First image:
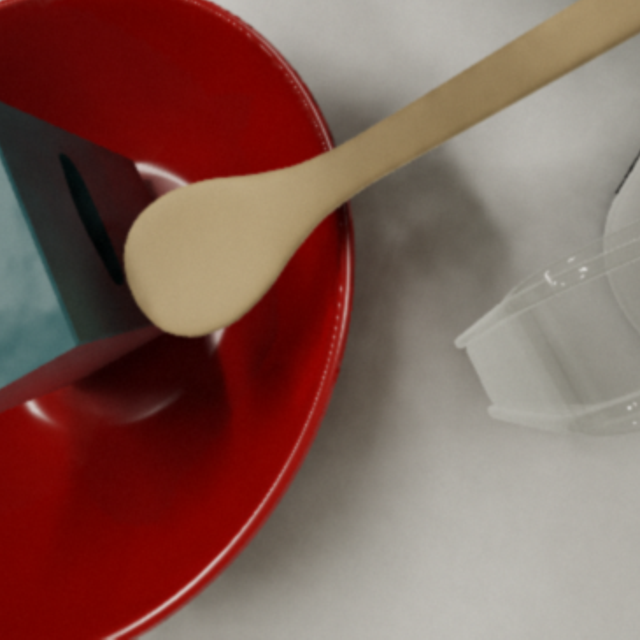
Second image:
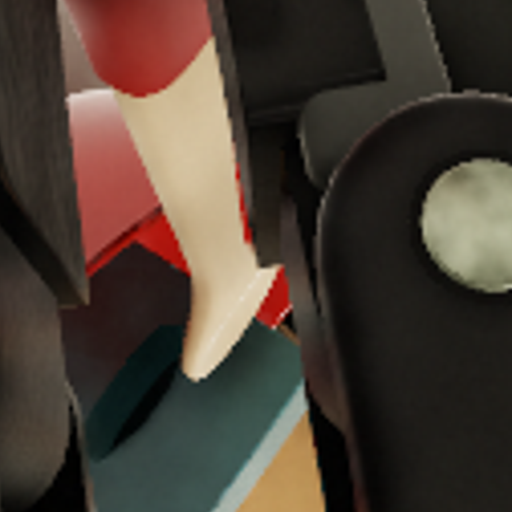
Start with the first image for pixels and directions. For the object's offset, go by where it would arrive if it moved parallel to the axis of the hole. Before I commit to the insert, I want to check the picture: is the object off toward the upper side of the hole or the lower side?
It's off toward the lower side in the picture.
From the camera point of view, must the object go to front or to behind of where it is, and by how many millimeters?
To behind, 16 mm
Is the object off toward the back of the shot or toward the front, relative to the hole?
Toward the front
